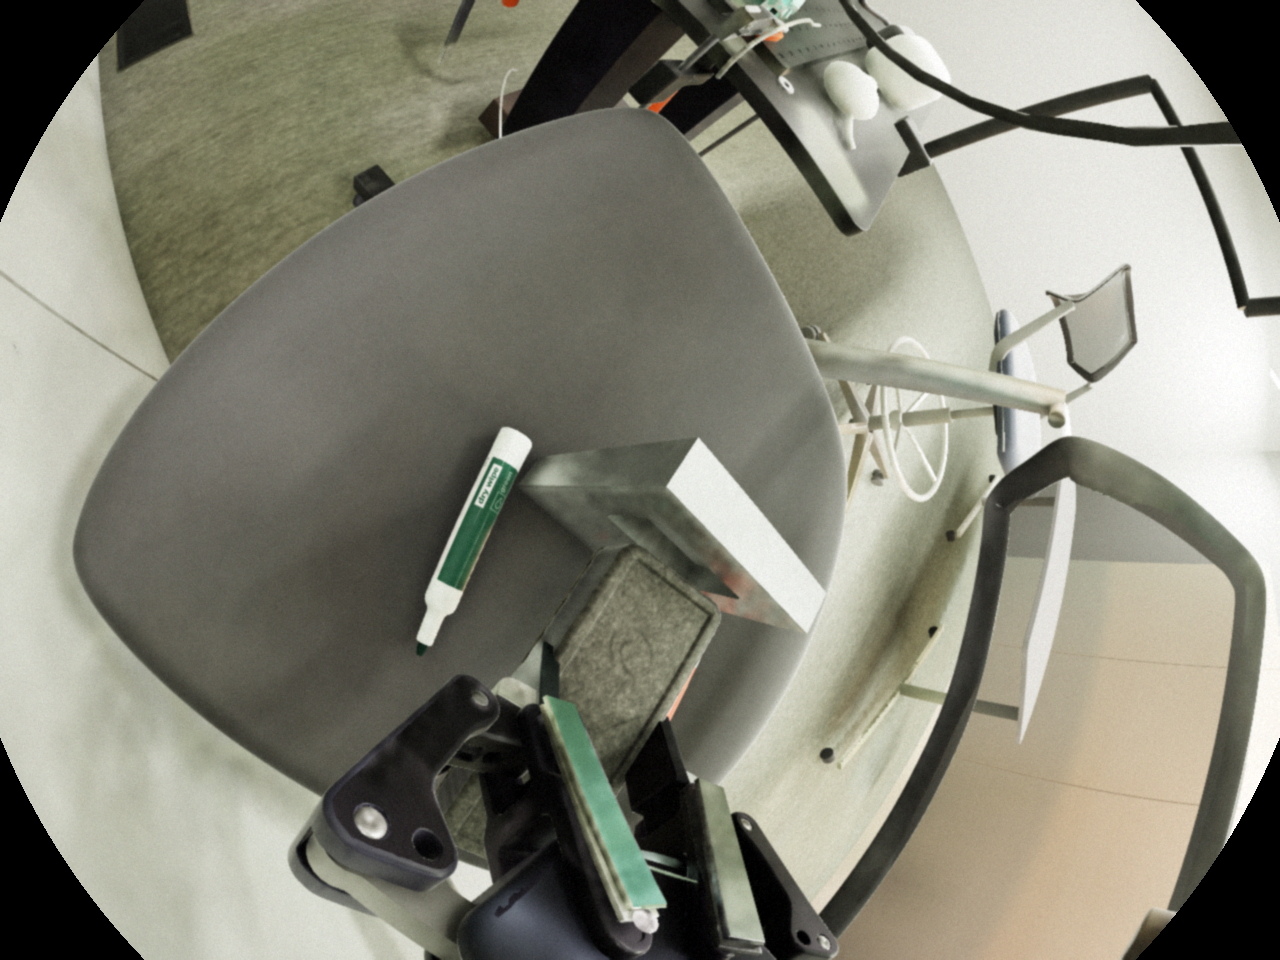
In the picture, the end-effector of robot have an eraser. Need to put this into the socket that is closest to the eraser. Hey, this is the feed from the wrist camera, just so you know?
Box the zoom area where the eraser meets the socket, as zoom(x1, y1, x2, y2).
zoom(550, 440, 820, 710)
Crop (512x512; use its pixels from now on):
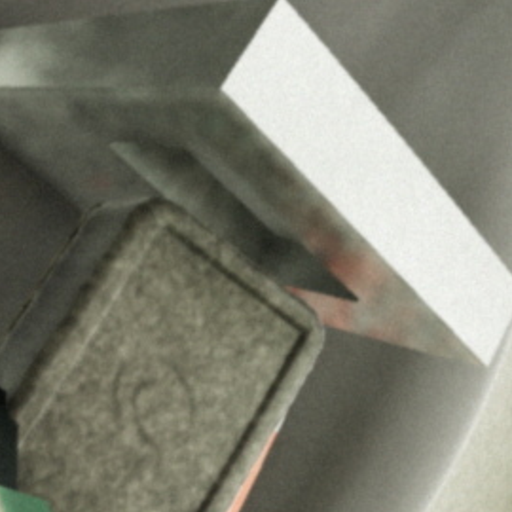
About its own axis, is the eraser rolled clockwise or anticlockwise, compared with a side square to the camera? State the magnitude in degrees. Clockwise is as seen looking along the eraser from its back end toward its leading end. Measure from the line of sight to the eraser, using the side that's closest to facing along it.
25° clockwise
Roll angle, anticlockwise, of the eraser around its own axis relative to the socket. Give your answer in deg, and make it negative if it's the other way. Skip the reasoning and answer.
+11
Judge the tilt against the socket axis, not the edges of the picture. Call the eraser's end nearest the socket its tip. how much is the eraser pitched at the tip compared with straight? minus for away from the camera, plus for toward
-2°
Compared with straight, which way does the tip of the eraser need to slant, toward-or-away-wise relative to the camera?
Toward the camera
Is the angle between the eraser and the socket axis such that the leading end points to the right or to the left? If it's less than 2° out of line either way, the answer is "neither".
neither
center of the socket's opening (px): (234, 223)
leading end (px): (214, 255)
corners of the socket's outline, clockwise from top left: (102, 139), (204, 150), (365, 305), (256, 277)
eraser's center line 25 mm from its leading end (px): (152, 358)
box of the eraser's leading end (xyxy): [103, 189, 331, 315]
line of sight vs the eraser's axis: 75°
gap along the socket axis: 0.0085 m
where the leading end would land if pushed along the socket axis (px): (235, 221)
